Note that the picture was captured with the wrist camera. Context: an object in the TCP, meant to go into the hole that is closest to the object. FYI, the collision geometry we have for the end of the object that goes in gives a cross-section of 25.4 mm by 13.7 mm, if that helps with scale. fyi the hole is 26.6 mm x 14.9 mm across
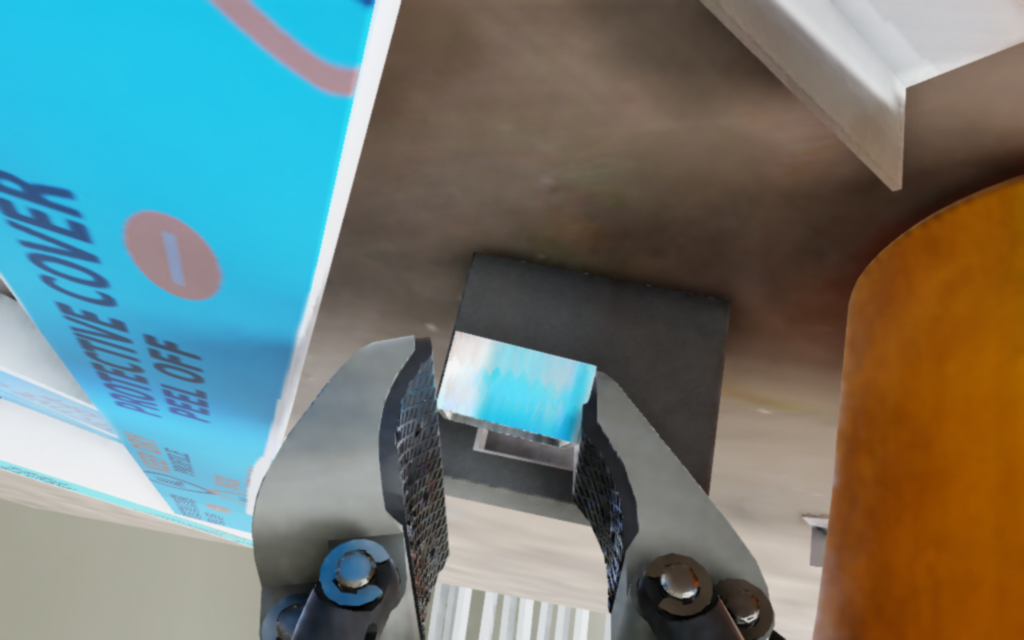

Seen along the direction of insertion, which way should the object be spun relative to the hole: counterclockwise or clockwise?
It should be spun counterclockwise.
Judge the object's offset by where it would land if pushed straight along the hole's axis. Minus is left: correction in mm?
7.2 mm
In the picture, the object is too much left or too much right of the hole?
Too much left
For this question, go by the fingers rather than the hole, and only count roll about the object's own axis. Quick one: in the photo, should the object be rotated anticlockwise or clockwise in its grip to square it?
It should be rotated anticlockwise in its grip.
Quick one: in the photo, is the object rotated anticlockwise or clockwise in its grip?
It's rotated clockwise in its grip.
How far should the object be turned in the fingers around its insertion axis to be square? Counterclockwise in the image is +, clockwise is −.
16°
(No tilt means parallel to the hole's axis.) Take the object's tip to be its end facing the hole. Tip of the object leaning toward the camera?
No
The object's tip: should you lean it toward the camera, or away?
toward
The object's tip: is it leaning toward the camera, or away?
away
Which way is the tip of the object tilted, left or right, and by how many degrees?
Left, 2 degrees
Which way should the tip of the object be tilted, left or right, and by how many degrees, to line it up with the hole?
Right, 2 degrees
